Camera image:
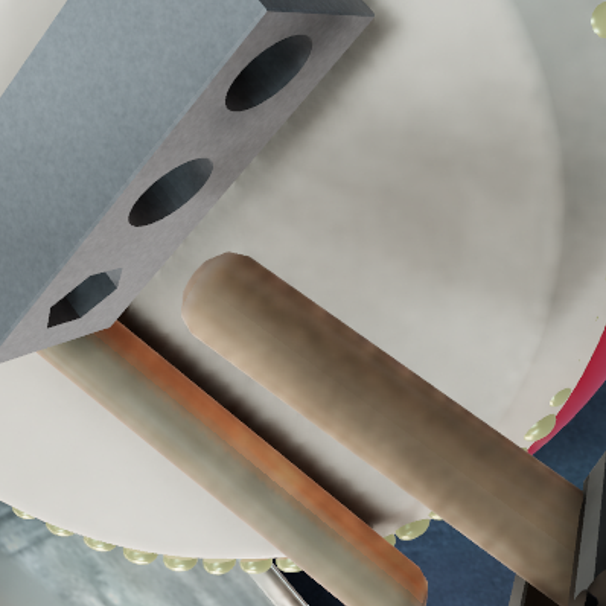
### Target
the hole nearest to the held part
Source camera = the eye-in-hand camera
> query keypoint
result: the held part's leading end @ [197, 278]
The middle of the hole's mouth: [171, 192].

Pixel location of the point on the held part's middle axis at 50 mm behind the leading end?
[451, 461]
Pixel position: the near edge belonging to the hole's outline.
[160, 177]
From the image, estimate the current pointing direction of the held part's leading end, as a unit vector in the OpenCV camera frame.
[-0.81, -0.53, 0.23]
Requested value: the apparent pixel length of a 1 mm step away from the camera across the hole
2.0
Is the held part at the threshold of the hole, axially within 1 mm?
no
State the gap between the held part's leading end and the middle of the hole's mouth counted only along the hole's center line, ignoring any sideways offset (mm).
16 mm
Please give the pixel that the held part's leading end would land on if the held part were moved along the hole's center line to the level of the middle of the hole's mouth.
[143, 207]
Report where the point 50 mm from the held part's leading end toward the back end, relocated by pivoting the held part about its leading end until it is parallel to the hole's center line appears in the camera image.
[390, 530]
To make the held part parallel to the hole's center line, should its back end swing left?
yes
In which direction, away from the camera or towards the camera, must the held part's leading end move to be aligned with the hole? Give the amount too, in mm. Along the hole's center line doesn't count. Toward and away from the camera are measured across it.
away, 2 mm
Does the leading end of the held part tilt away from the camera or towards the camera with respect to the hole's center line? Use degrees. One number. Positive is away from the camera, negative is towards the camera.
0
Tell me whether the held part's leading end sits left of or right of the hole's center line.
left
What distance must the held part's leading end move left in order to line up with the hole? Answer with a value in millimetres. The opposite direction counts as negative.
-5
